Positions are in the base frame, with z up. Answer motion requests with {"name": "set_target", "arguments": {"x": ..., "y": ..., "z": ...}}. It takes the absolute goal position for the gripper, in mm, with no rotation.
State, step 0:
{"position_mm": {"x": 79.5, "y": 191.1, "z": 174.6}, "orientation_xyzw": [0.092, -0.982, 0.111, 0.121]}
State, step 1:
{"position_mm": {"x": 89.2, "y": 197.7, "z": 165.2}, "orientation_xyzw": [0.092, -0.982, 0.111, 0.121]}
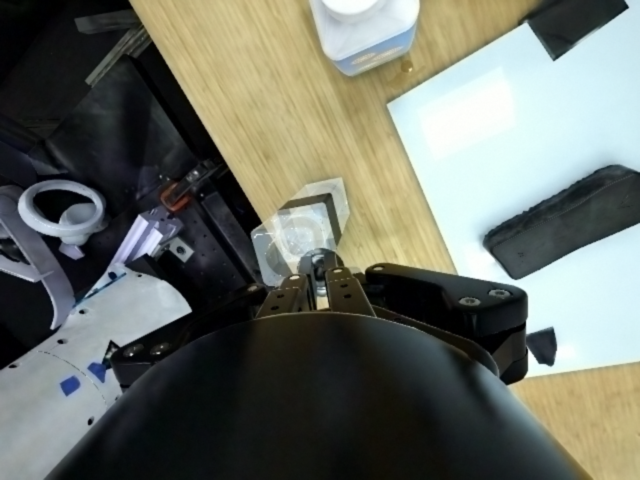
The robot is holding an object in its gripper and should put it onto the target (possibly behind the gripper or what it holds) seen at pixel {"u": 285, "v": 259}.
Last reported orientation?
[0.092, -0.982, 0.111, 0.121]

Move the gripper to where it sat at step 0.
{"name": "set_target", "arguments": {"x": 79.5, "y": 191.1, "z": 174.6}}
